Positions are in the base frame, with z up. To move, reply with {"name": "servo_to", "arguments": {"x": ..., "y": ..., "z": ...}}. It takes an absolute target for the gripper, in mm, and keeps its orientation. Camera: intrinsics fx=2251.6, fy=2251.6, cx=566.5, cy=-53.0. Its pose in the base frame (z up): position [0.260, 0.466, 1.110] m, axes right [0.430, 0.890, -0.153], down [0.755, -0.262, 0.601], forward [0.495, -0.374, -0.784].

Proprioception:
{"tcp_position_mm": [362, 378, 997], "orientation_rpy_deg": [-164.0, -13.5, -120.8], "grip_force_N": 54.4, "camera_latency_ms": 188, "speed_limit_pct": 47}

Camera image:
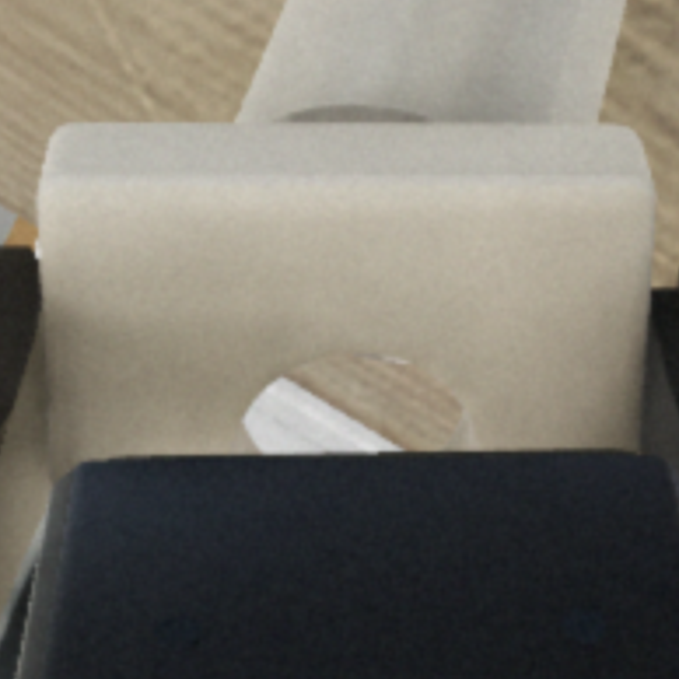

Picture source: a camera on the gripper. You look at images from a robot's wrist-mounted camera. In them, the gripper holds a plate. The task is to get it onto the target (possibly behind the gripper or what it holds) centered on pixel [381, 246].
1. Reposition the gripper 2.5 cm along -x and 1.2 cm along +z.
{"name": "servo_to", "arguments": {"x": 337, "y": 378, "z": 1009}}

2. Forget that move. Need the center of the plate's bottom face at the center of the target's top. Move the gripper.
{"name": "servo_to", "arguments": {"x": 360, "y": 379, "z": 984}}
